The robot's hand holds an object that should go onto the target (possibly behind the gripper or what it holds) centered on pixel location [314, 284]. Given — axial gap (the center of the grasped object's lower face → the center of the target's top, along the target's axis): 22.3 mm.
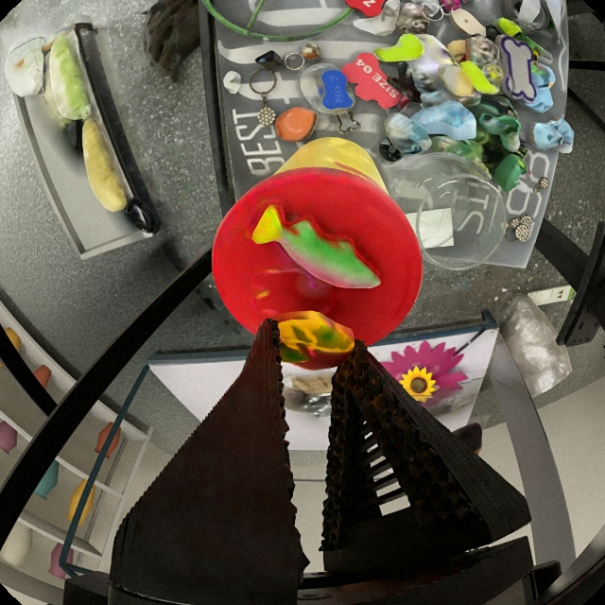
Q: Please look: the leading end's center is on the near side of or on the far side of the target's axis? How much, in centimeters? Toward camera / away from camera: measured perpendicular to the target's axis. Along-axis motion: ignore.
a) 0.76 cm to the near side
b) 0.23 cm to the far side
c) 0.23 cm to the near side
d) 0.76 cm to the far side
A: d
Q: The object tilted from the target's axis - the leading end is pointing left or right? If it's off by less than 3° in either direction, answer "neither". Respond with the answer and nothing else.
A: left
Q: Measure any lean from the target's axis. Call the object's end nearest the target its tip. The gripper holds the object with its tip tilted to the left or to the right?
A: The tip is tilted to the left.
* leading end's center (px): (308, 338)
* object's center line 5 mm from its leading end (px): (308, 348)
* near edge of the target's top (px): (328, 177)
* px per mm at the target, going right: 2.5
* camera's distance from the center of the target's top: 11.3 cm
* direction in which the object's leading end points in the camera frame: [0.05, -0.63, 0.78]
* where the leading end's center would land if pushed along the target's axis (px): (314, 299)
